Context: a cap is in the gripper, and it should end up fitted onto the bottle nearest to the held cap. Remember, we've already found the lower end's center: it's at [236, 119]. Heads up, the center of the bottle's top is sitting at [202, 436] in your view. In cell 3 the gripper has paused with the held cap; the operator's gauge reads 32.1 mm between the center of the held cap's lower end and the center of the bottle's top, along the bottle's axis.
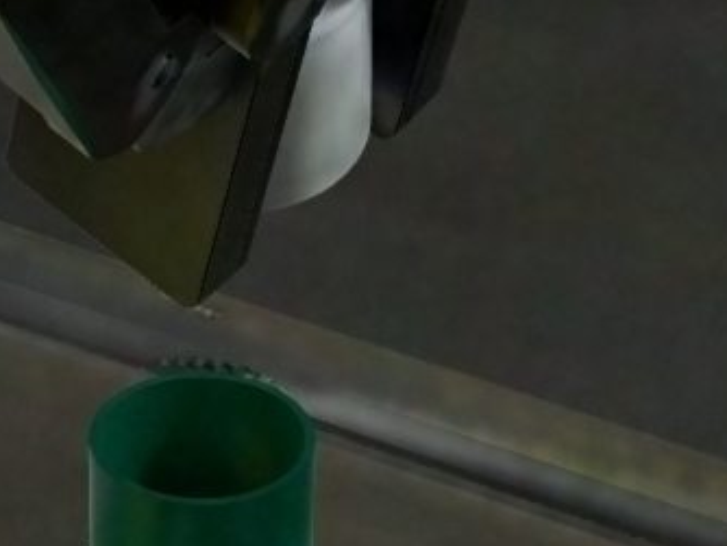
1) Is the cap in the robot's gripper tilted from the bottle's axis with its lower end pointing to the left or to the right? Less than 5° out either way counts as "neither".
neither

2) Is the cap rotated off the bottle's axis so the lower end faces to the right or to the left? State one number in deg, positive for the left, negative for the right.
-1.3

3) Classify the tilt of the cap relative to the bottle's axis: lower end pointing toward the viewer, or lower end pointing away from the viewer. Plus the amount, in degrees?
away, 12.4°

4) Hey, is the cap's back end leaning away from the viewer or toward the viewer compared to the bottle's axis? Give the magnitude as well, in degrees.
toward, 12.4°

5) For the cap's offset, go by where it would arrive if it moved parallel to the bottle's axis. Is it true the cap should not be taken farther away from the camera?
Yes

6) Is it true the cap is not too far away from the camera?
No
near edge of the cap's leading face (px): [236, 216]
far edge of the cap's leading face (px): [236, 27]
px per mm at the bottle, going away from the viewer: 6.6
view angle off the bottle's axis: 54.1°
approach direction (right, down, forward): [-0.02, 0.80, 0.60]
